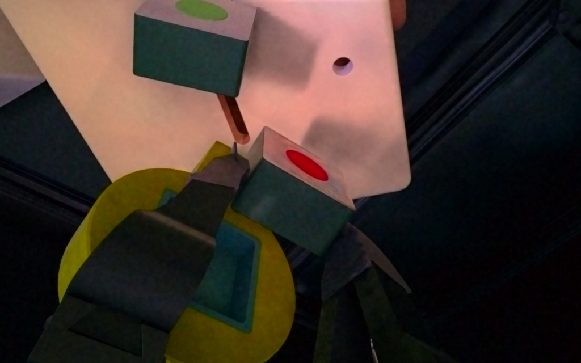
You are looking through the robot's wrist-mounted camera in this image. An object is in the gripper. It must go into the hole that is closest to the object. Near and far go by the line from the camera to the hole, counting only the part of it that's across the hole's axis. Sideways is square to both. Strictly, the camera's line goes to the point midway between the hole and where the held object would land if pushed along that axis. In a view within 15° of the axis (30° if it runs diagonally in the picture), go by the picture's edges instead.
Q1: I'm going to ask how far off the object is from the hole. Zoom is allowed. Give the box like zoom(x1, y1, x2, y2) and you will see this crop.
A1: zoom(60, 23, 400, 363)
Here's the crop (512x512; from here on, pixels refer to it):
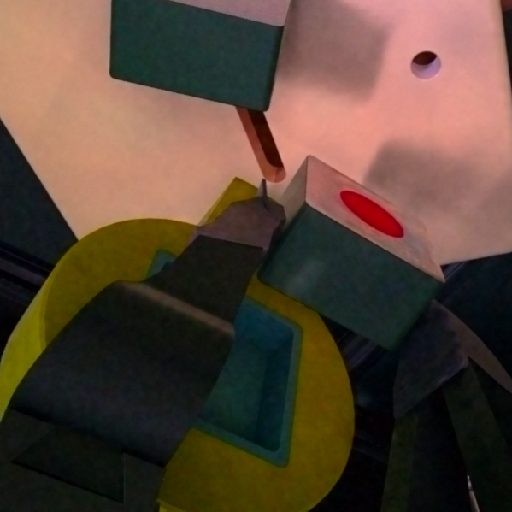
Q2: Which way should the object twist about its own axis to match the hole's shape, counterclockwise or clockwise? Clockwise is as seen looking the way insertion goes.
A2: counterclockwise
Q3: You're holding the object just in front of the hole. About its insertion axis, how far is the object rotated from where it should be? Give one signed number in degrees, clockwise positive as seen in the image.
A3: +5°
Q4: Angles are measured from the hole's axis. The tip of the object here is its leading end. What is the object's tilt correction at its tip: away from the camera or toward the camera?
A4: The tip needs 11° away from the camera.
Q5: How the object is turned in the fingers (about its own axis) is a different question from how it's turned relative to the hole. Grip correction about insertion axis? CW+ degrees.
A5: -2°
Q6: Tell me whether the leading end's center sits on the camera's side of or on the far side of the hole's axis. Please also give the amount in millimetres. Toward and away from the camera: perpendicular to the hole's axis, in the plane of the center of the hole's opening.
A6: 21.9 mm to the far side
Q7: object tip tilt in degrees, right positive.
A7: 10
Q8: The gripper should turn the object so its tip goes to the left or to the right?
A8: So the tip goes to the left.
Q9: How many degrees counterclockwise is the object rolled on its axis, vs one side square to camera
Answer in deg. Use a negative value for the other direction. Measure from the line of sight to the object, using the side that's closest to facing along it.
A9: 16
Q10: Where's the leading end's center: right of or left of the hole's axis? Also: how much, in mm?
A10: 6.3 mm right
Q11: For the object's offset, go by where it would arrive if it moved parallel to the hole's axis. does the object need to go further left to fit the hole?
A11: yes
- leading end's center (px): (325,281)
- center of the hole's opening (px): (219,351)
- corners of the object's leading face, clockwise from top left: (266,217), (380,281), (393,355), (254,281)
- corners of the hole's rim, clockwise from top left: (166,258), (294,329), (278,454), (119,380)
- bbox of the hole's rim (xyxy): [119, 258, 294, 454]
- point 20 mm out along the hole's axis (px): (265,303)
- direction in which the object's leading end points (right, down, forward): [-0.54, 0.78, 0.32]
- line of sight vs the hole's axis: 46 deg
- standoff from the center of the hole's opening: 20.8 mm
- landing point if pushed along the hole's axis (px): (278,327)
